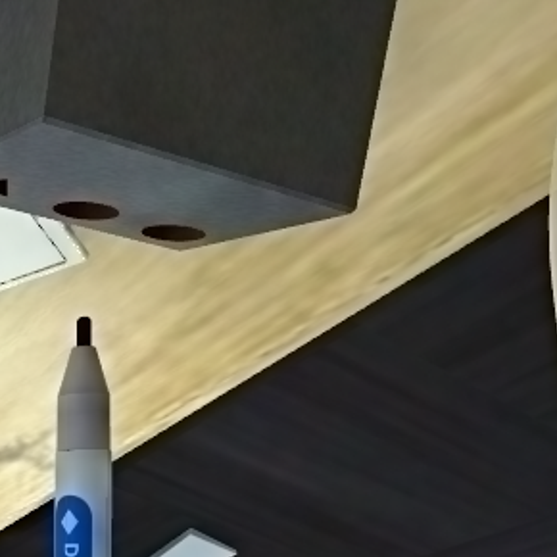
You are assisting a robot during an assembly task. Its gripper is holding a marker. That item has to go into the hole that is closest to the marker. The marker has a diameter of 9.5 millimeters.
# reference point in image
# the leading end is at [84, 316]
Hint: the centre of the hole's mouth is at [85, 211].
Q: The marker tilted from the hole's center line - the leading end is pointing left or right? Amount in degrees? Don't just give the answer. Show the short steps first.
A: Leading end at [84, 316]
30 mm back along its center line: [83, 499]
If it were straight, that would be at [58, 498]
The difference has a component of 25.1 px right
At about 5.9 px/mm, that's 25.1 / 5.9 = 4.3 mm
Its rear end leans asin(4.3 / 30) = 8° that way, so its leading end points left
Answer: 8 deg left
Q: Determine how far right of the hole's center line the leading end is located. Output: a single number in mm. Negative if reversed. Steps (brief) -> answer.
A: Leading end at [84, 316], hole at [85, 211]
Gap along the axis ≈ 15.6 mm
Pushed straight in, it lands at [98, 215]
Its miss has a component of 13.1 px right
Scale that way ≈ 6.25 px/mm
Offset = 13.1 / 6.25 = 2.1 mm
Answer: 2.1
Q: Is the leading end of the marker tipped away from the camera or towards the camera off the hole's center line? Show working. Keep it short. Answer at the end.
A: If it were straight, the marker would be seen about 81° from end-on
It's seen about 77° from end-on
Its rear end leans 81 - 77 = 4° towards the camera, so its leading end points away from the camera
Answer: Away
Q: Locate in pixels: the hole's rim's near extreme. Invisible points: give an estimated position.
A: [87, 201]
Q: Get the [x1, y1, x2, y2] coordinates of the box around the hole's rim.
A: [52, 201, 119, 220]
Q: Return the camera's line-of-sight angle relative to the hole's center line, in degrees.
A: 76
